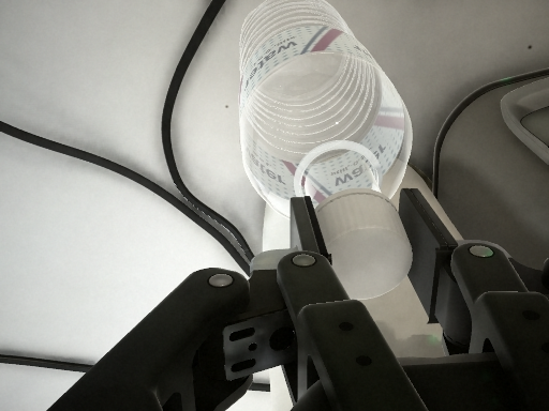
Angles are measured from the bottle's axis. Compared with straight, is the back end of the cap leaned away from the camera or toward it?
Away from the camera

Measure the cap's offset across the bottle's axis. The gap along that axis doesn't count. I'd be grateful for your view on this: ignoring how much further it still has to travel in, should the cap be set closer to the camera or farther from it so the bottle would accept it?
closer

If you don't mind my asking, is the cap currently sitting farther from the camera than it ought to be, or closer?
farther

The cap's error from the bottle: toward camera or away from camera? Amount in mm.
Away from camera, 5.5 mm.
